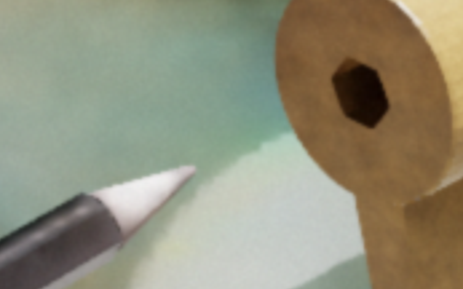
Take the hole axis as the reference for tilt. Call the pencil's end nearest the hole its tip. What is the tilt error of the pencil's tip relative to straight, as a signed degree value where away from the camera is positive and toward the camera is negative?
-6°

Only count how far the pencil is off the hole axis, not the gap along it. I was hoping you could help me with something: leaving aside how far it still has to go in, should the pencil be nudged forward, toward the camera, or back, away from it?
back

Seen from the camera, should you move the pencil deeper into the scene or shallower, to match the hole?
Deeper

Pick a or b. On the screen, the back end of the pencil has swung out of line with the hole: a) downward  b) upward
a
